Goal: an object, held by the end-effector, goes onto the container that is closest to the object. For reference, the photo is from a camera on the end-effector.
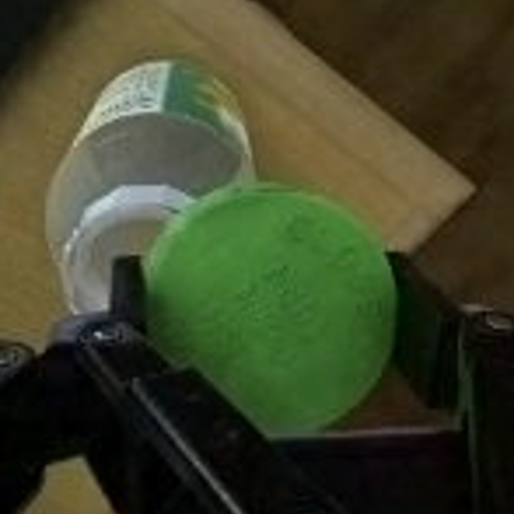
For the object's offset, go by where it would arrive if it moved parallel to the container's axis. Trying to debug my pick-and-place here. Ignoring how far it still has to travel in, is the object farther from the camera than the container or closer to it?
Closer

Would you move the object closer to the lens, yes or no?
No

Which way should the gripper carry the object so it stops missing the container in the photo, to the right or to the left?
It should carry it to the left.

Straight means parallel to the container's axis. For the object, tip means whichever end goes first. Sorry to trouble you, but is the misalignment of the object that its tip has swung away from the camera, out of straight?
Yes

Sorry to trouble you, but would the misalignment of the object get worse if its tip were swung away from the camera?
Yes

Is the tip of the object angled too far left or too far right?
Too far left

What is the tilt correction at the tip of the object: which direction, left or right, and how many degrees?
Right, 6°

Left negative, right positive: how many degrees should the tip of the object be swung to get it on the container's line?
6°
